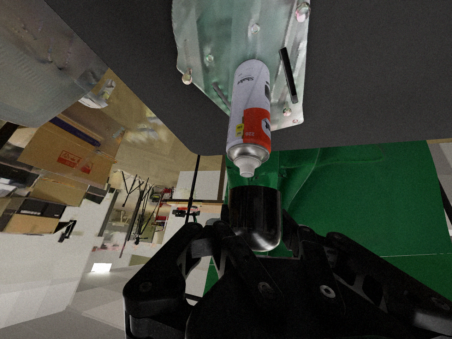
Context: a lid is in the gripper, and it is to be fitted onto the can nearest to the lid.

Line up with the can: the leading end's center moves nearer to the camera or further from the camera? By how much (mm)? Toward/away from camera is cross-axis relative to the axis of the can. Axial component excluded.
Hard to tell from this view: somewhere between 3 mm nearer and 10 mm further. I'd look again from closer, or from another side.

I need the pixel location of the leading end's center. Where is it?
[254, 193]

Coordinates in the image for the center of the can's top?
[246, 175]

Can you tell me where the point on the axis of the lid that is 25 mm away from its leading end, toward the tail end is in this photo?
[253, 218]

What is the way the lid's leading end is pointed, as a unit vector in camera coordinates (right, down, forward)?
[0.10, -0.91, 0.41]

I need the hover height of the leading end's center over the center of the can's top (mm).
21

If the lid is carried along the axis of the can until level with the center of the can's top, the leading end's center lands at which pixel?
[254, 174]

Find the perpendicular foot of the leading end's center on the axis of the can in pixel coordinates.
[245, 193]
